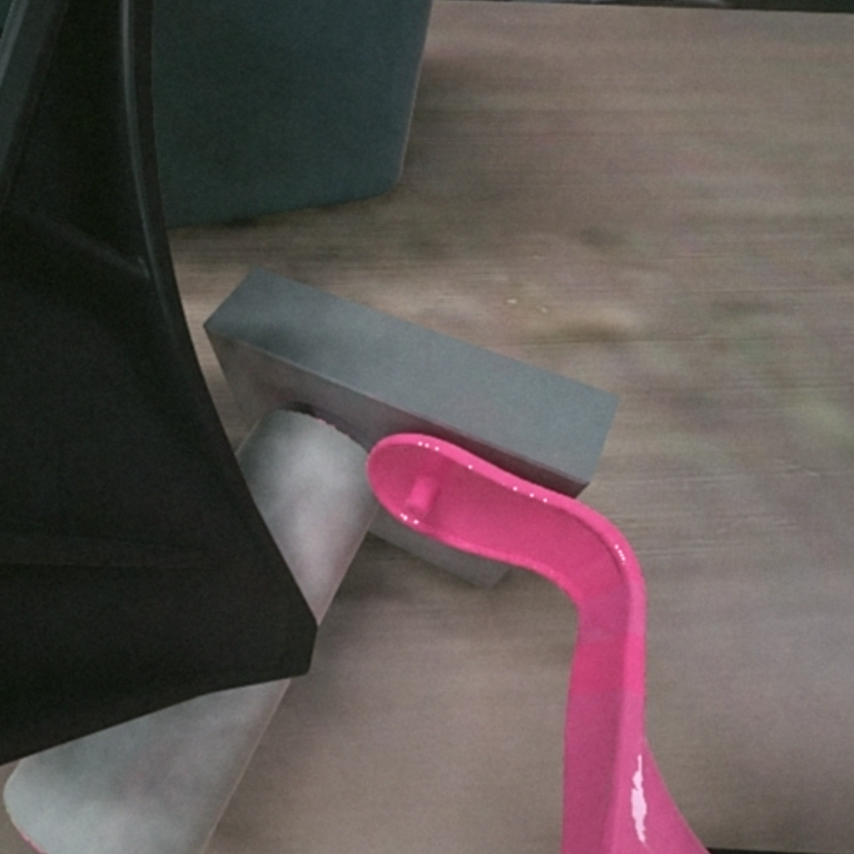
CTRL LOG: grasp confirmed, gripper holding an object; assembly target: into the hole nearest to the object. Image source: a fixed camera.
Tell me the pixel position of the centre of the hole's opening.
[331, 455]
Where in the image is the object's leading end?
[323, 456]
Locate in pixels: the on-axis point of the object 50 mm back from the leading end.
[231, 610]
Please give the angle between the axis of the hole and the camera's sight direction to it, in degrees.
66°
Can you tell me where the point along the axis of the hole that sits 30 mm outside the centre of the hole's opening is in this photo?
[277, 539]
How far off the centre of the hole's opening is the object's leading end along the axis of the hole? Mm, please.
1.4 mm
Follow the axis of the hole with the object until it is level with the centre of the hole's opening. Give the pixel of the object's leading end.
[326, 452]
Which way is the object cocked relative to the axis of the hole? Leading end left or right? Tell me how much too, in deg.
Left, 2°
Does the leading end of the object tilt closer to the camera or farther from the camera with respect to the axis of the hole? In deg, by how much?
0°
